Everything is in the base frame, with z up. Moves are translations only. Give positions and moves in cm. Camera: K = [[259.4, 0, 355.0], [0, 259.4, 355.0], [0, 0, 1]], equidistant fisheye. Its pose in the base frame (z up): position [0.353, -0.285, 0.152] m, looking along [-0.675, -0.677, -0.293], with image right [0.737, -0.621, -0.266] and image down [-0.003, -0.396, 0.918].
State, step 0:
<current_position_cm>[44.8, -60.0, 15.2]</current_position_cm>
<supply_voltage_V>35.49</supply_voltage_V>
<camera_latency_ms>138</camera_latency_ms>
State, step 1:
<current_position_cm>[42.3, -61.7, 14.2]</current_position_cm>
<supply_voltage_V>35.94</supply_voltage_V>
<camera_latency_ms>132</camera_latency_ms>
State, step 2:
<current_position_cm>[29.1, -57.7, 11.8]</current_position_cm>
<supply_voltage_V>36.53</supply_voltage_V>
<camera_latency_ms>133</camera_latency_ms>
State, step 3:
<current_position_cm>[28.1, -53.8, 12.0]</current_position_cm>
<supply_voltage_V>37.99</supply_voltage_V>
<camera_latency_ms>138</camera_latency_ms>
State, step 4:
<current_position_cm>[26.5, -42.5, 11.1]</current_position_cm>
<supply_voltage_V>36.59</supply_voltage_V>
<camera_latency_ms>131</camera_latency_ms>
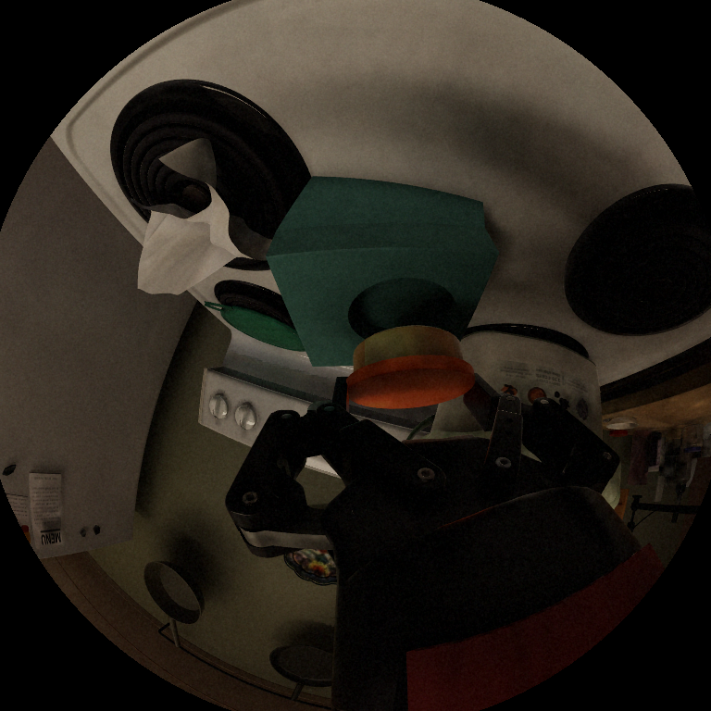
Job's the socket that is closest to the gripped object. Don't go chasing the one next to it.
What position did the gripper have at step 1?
[42.3, -61.7, 14.2]
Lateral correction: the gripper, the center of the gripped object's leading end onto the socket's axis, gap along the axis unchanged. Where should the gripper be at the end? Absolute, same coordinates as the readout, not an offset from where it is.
[26.9, -41.6, 11.0]
